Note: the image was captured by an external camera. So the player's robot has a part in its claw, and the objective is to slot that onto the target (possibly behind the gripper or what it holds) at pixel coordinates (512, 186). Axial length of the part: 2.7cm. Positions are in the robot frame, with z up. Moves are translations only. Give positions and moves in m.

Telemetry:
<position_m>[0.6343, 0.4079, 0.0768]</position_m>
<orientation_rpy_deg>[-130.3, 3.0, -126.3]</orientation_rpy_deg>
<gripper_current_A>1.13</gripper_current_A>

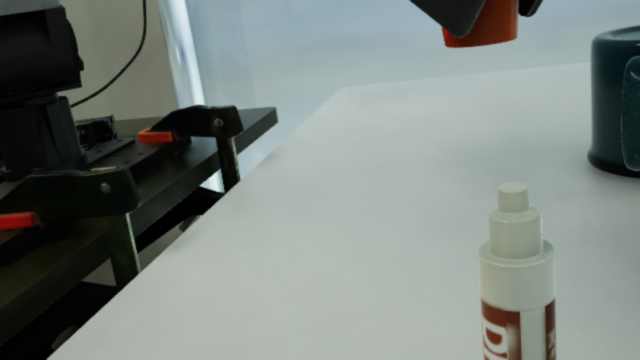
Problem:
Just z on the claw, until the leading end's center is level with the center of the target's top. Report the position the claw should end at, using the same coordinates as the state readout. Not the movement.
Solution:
[0.6343, 0.4079, 0.0443]
